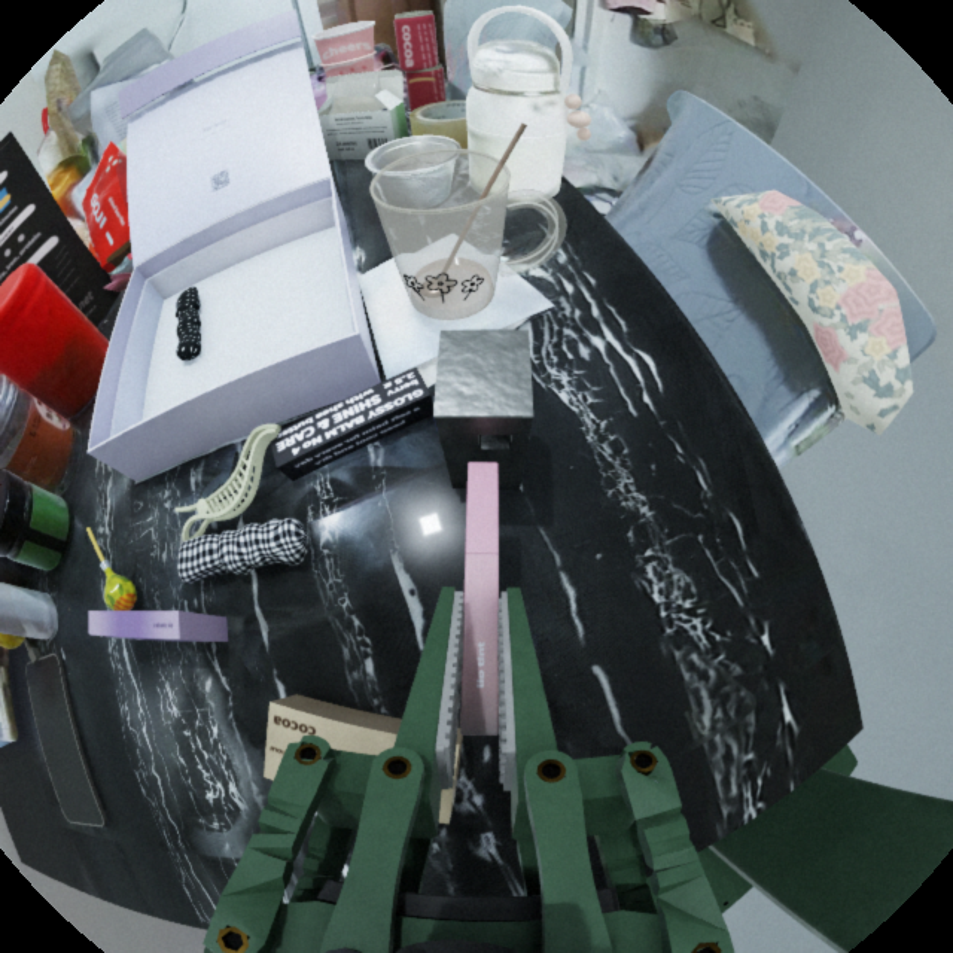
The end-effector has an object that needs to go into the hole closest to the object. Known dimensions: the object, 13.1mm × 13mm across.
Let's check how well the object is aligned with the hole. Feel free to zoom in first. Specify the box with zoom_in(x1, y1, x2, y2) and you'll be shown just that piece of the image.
zoom_in(380, 400, 580, 600)
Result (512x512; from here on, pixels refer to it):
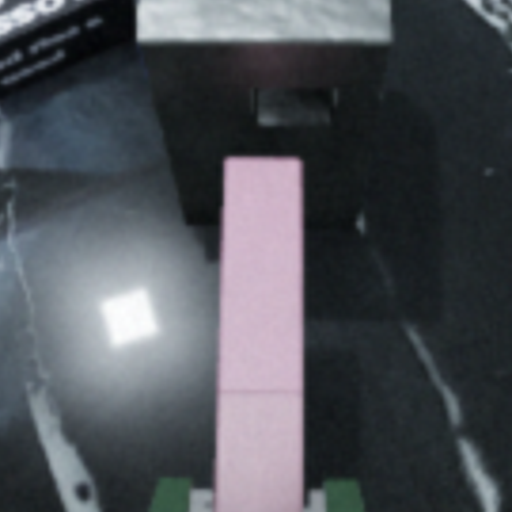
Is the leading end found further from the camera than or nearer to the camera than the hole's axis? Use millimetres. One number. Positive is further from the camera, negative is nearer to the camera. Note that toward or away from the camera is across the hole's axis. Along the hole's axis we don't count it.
2.4
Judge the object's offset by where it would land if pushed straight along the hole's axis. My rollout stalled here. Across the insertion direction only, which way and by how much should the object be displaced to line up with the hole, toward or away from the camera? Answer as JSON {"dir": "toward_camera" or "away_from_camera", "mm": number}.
{"dir": "toward_camera", "mm": 2.4}
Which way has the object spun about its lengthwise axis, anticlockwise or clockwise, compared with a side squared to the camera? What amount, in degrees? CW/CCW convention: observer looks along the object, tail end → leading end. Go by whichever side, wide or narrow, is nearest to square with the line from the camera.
0 degrees
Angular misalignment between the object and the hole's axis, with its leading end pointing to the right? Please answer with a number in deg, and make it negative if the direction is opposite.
0
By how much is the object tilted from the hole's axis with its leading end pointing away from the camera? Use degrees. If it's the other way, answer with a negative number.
10
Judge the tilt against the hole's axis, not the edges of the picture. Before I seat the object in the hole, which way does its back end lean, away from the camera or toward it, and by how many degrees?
Toward the camera, by 10 degrees.
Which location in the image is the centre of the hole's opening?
(293, 107)
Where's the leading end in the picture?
(262, 176)
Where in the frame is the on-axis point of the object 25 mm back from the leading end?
(261, 306)
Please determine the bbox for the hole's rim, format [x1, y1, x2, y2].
[250, 88, 336, 124]
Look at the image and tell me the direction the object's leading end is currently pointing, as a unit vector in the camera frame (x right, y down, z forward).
[0.02, -0.85, 0.52]
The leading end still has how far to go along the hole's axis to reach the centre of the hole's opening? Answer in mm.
12.5 mm
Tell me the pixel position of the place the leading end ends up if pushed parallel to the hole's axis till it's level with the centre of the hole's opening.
(263, 112)
